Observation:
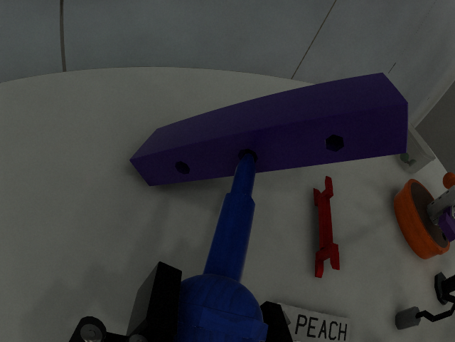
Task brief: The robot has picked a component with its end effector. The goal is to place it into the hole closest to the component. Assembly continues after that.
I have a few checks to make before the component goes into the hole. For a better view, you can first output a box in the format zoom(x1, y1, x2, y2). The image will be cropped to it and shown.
zoom(180, 110, 280, 210)
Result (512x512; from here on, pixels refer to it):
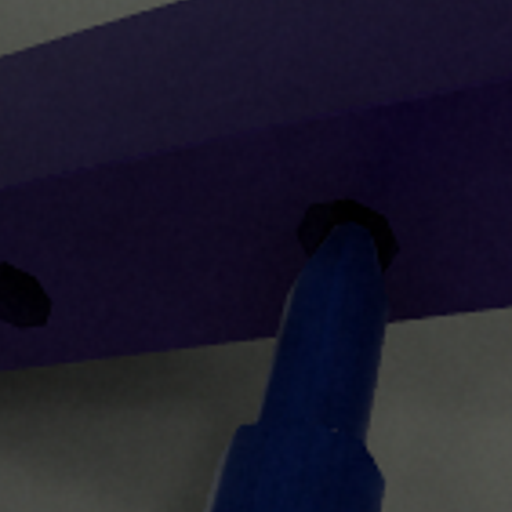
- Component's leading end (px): (351, 236)
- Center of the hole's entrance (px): (347, 240)
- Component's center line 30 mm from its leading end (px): (299, 481)
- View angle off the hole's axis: 41.4°
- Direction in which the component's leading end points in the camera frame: [0.21, -0.71, 0.67]
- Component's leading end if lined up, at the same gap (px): (337, 267)
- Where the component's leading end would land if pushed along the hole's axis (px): (361, 209)
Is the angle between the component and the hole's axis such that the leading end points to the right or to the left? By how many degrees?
Left, 5.4°
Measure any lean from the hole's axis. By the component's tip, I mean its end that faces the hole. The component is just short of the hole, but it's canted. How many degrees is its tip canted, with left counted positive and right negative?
+5.4°
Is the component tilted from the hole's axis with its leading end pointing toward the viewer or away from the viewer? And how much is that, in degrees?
Toward, 1.5°
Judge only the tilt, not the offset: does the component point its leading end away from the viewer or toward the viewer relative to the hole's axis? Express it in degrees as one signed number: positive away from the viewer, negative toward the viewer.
-1.5
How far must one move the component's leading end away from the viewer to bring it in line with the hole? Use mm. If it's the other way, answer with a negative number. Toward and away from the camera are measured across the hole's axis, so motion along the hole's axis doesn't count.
4.6
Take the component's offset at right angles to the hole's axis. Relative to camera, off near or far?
Near
